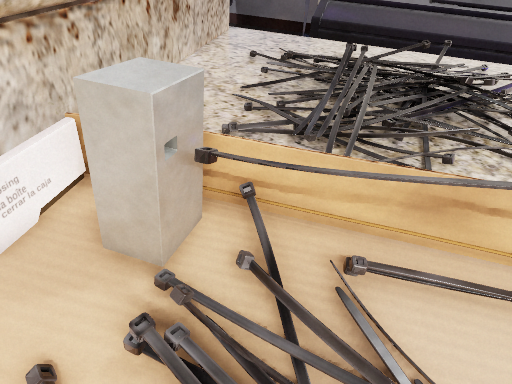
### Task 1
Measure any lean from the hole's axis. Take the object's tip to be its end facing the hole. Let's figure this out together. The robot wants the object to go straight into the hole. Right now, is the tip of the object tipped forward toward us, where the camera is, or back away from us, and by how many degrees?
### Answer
Back away from us, 4 degrees.
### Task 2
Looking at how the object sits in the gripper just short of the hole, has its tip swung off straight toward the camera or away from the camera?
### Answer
Its tip has swung 4° away from the camera.
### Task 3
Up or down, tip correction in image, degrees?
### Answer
Up 5°
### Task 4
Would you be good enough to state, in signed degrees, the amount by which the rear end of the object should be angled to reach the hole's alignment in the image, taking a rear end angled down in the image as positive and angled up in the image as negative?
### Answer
+5°
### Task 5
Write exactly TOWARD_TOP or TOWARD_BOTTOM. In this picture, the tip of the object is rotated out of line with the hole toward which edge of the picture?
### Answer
TOWARD_BOTTOM
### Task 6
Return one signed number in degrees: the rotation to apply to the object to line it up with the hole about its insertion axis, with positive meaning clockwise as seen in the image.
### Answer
-14
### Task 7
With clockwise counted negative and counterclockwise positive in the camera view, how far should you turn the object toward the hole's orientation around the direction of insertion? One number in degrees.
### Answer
+14°
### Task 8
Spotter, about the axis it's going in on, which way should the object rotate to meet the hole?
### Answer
Counterclockwise
